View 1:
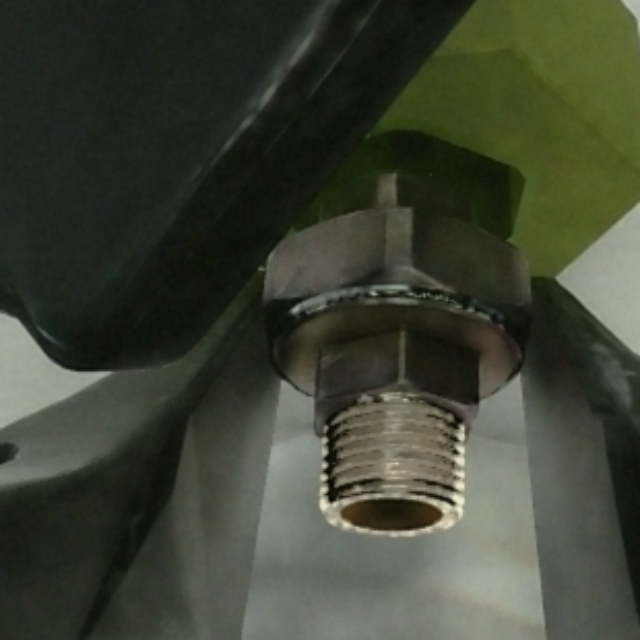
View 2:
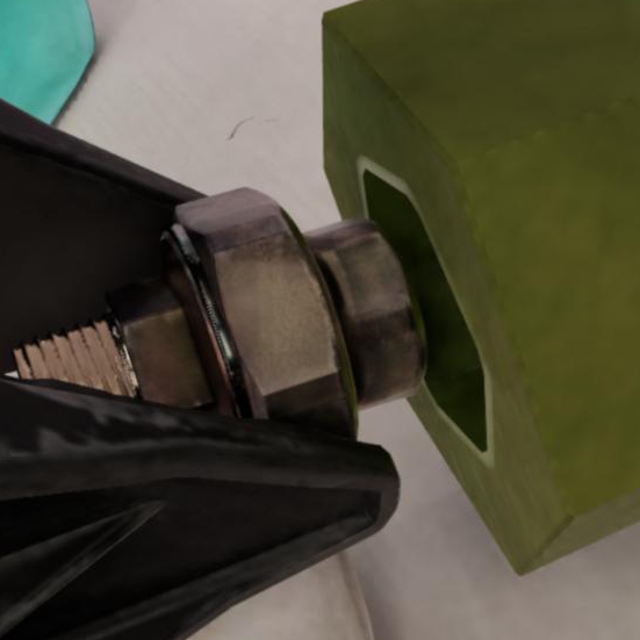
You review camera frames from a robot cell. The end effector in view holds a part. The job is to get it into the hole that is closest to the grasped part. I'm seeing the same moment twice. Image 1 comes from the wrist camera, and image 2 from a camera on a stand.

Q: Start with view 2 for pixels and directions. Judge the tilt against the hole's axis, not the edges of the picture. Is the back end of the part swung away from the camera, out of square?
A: No
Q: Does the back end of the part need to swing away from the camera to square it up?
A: Yes
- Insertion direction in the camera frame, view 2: [0.91, -0.36, 0.22]
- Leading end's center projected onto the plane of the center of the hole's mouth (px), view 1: (401, 193)
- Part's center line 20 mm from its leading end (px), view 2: (260, 343)
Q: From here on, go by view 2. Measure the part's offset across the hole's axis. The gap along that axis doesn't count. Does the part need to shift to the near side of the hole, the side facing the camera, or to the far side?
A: far
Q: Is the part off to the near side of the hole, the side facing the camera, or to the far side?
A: near
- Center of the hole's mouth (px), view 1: (404, 206)
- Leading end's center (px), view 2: (392, 301)
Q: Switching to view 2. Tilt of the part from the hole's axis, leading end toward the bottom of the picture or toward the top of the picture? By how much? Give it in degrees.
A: 4° down
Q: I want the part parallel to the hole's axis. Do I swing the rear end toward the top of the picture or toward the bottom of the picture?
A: Down
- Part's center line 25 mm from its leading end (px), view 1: (397, 344)
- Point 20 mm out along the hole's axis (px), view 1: (401, 307)
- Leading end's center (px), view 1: (401, 215)
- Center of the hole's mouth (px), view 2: (423, 309)
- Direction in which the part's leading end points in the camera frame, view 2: [0.91, -0.29, 0.30]
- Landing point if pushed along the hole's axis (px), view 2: (420, 290)
